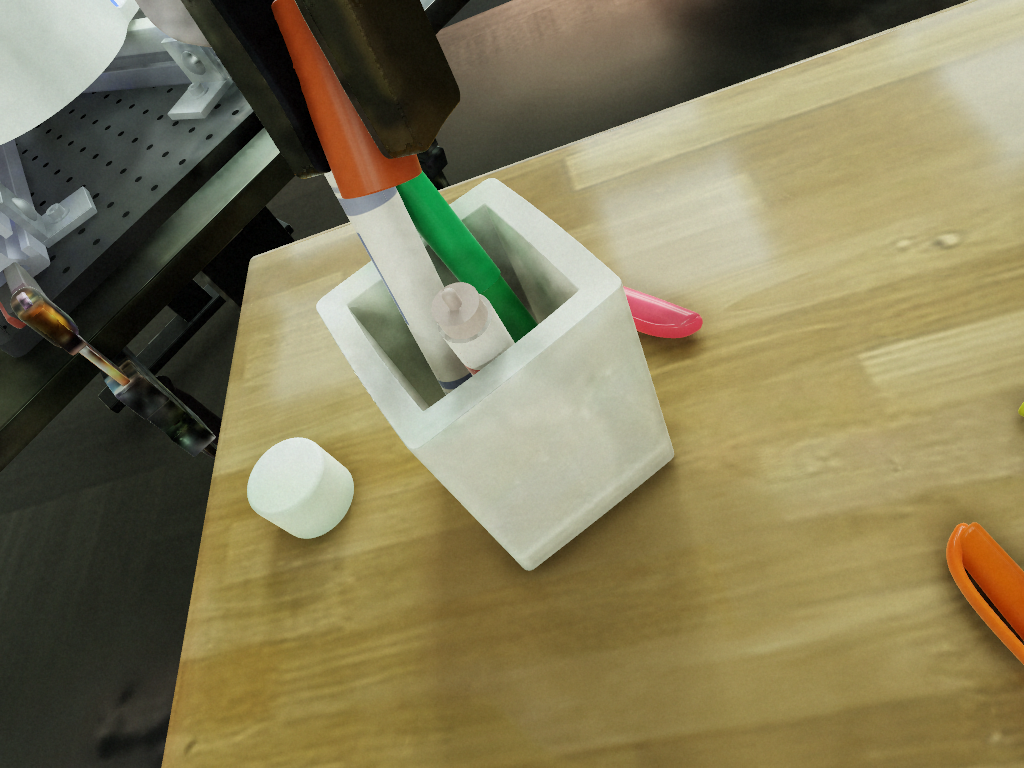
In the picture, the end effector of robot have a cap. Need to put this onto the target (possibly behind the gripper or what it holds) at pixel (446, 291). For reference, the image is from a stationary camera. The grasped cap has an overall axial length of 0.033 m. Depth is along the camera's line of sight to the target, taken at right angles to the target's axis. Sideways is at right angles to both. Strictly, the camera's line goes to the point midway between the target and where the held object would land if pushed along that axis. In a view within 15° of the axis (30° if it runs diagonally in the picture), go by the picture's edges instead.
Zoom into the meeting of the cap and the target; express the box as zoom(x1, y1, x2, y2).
zoom(320, 60, 590, 330)
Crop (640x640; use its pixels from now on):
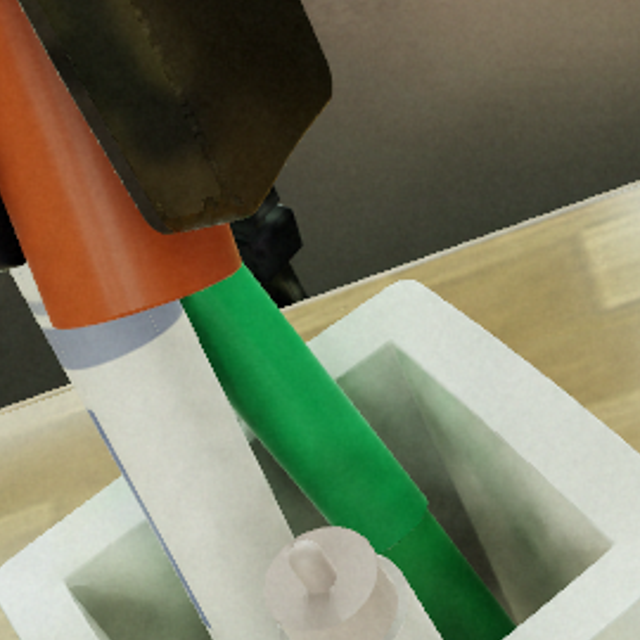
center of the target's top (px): (299, 547)
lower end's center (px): (148, 296)
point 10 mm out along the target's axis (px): (256, 477)
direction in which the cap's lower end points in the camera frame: [0.27, 0.86, 0.44]
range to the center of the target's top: 15.3 cm

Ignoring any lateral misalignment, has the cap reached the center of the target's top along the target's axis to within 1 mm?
no
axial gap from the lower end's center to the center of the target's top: 31.6 mm
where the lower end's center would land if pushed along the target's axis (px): (303, 548)

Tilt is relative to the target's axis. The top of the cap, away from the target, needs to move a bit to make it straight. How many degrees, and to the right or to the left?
12° to the left

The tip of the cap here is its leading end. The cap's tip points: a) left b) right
a

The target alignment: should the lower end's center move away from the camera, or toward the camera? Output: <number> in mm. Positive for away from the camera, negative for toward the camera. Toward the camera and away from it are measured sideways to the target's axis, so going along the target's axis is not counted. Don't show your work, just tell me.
0.4

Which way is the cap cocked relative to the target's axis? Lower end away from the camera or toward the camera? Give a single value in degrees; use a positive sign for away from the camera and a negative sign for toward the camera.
-26

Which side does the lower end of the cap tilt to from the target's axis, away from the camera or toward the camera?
toward

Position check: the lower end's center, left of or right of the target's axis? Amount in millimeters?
right, 0.3 mm
